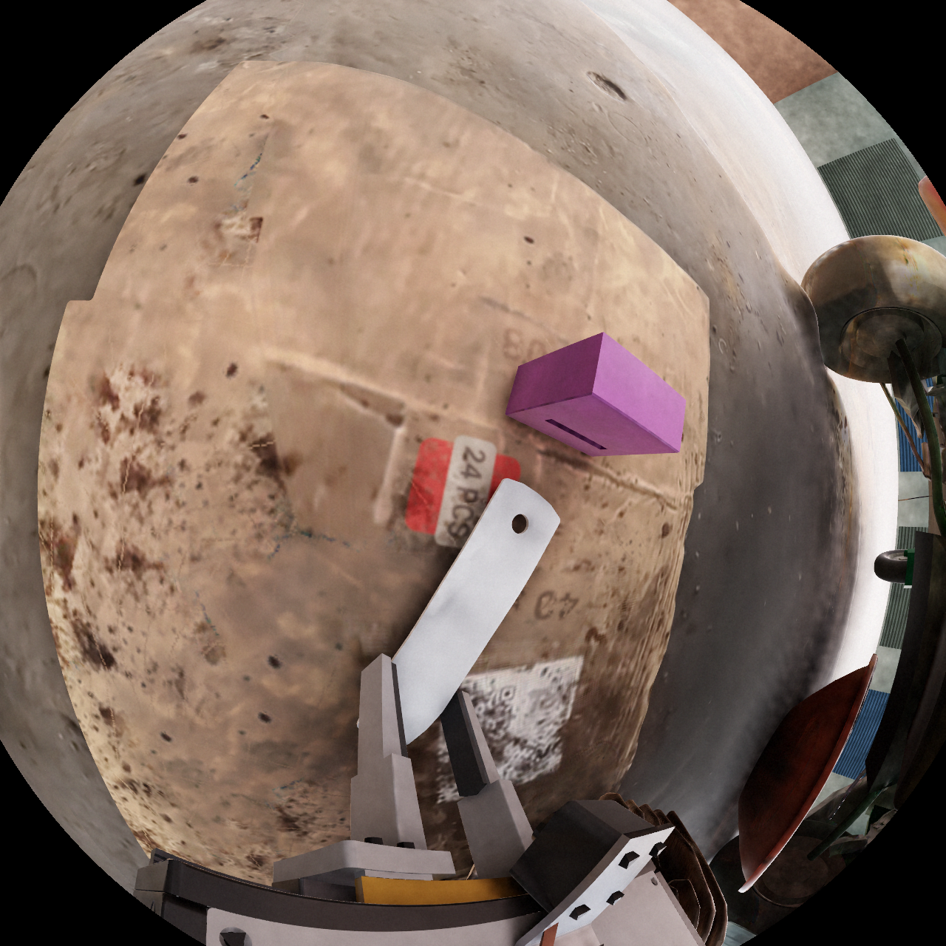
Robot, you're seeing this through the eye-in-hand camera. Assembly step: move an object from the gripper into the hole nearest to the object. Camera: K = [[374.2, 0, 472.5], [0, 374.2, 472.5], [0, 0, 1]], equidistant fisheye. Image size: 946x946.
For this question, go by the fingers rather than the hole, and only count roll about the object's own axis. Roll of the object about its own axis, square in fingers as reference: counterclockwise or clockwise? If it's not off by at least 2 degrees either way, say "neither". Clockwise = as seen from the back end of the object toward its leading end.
counterclockwise
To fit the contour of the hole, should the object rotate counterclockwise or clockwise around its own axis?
clockwise
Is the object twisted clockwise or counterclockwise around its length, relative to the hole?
counterclockwise
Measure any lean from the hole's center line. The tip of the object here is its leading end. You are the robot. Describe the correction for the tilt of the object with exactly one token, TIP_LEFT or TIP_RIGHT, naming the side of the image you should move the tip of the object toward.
TIP_LEFT
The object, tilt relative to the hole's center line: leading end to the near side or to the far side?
far side
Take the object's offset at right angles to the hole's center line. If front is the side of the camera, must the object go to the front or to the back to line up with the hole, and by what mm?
To the back, 4.2 mm.
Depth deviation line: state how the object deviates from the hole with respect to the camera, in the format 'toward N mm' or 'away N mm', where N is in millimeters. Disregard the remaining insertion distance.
toward 4.2 mm
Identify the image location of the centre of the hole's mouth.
(577, 435)
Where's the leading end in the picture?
(537, 494)
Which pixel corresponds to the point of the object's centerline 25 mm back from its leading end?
(507, 545)
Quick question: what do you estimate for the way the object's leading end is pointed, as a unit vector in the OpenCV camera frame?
[0.52, -0.81, 0.26]
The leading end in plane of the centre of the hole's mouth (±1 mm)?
no
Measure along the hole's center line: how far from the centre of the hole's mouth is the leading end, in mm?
30.5 mm
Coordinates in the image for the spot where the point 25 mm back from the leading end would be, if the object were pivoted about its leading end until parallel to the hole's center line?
(521, 551)
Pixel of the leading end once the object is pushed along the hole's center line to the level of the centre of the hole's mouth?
(555, 426)
